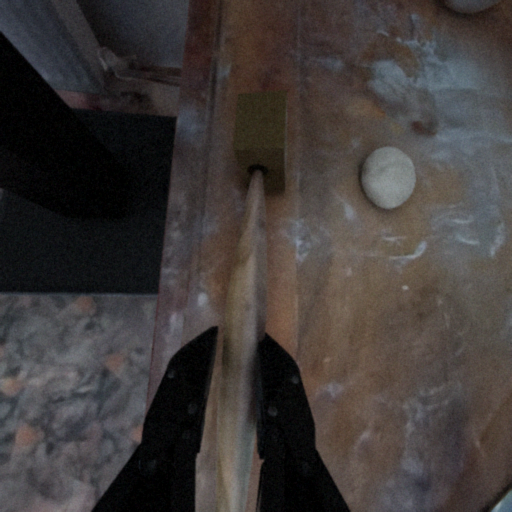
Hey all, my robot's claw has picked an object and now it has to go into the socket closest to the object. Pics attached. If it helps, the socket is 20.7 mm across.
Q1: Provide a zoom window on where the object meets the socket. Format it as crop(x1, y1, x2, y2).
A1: crop(230, 140, 330, 240)
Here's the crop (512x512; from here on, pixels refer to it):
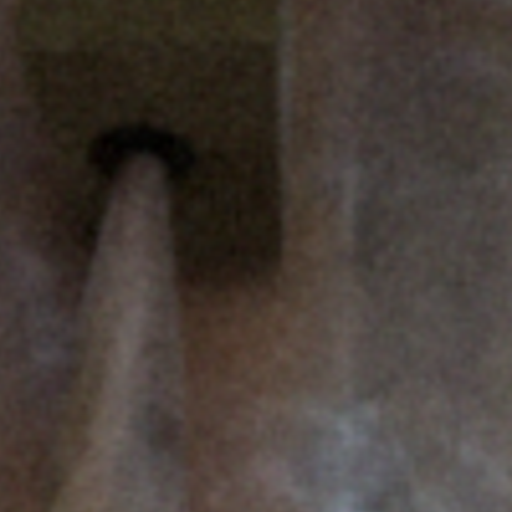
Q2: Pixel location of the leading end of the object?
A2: (142, 160)
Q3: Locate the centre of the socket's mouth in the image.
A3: (142, 158)
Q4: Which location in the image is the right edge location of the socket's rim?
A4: (197, 163)
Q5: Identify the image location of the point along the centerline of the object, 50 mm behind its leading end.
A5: (121, 413)
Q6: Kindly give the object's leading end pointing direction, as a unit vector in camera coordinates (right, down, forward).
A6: [0.07, -0.97, 0.23]
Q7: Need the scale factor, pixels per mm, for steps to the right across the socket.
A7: 5.4
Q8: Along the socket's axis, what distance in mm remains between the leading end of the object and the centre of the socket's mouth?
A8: 2.0 mm
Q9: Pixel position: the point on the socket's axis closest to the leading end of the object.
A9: (141, 168)
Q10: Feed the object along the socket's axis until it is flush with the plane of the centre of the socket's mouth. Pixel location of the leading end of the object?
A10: (143, 150)
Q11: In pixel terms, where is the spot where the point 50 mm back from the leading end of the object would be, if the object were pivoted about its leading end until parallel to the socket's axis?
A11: (123, 419)
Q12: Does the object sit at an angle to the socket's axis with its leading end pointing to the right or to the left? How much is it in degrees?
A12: Right, 0.5°
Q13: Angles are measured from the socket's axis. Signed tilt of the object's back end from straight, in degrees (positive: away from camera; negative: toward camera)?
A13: -3.2°
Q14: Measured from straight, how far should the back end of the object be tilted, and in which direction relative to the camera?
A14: 3.2°, away from the camera
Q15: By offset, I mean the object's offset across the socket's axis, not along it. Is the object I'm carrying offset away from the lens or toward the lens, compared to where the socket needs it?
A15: It's offset toward the lens.
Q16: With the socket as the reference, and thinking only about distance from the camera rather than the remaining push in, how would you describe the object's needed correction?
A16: Further from the camera
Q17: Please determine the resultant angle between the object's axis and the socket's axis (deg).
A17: 3.2°
